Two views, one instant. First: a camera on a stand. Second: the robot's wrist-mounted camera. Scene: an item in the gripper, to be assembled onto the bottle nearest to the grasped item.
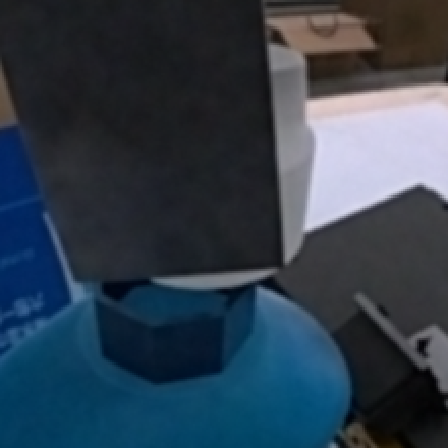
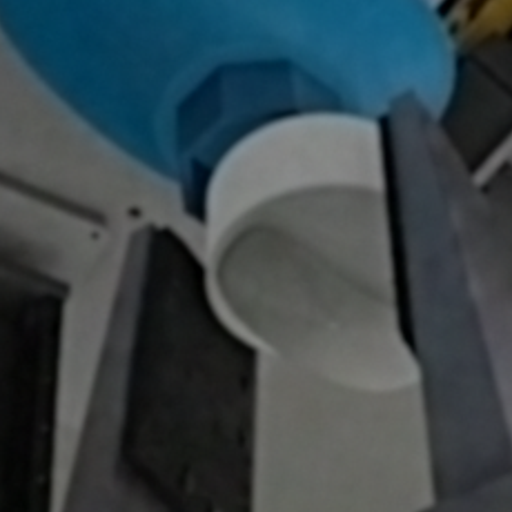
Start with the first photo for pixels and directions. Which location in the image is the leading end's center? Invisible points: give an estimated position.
(203, 223)
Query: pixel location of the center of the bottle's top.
(170, 266)
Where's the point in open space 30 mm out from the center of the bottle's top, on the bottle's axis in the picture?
(166, 76)
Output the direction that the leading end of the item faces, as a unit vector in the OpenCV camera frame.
[0.01, 0.87, 0.49]
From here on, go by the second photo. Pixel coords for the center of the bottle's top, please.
(264, 180)
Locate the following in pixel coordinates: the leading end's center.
(318, 202)
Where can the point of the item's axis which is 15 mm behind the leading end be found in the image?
(327, 275)
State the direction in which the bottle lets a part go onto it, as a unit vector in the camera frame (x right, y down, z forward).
[-0.09, -0.61, 0.79]
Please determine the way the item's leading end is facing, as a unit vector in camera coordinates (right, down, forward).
[-0.08, -0.60, 0.80]
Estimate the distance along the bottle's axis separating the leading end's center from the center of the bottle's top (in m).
0.0043
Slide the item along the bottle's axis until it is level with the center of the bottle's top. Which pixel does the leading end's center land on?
(315, 183)
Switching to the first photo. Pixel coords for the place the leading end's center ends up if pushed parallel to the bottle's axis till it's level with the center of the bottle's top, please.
(203, 245)
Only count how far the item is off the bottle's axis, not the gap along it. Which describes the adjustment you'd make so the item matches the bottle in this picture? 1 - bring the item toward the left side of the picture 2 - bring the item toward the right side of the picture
1
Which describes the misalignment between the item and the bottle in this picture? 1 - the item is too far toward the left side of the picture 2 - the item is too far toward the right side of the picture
2
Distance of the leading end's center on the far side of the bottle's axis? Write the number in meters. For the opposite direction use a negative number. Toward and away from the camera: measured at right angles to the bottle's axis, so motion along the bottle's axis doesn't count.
0.0054
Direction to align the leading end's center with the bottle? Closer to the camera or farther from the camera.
closer
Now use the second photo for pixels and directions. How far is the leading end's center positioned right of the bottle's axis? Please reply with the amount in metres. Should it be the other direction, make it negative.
0.0073
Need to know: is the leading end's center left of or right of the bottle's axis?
right
